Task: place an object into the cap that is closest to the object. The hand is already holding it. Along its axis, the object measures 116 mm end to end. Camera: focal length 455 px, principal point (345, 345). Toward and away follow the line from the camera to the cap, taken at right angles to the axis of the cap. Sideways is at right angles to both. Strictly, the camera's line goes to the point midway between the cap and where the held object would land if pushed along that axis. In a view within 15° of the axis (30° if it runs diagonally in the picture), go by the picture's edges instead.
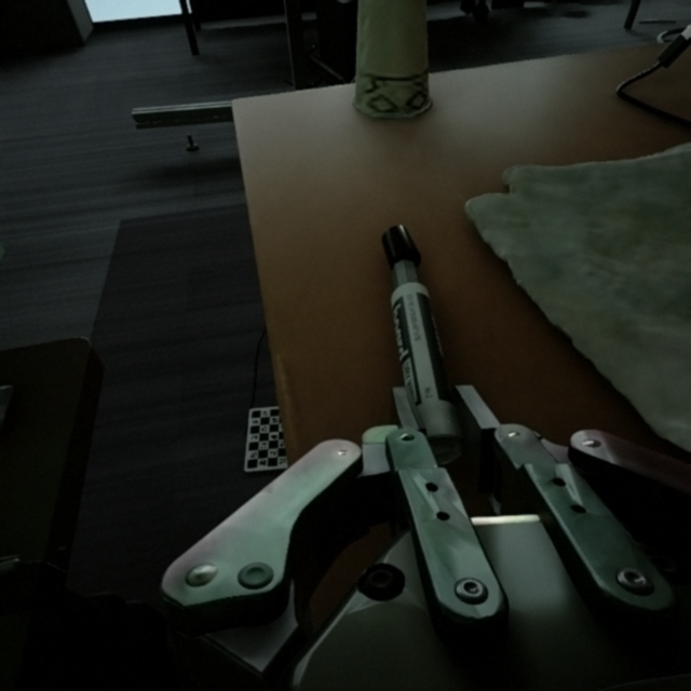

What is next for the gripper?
Tilt the object's rear end 6 degrees right and 9 degrees away from the camera, pivoting on its leading end. Move the object 2 mm right and 1 mm towards the camera. Then slide it straight in.
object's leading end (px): (404, 270)
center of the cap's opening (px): (405, 263)
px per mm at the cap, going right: 1.9
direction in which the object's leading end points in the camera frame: [-0.01, -0.66, 0.75]
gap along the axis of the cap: 4 mm
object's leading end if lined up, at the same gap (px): (407, 267)
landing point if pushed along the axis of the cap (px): (402, 266)
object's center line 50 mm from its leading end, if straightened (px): (431, 336)
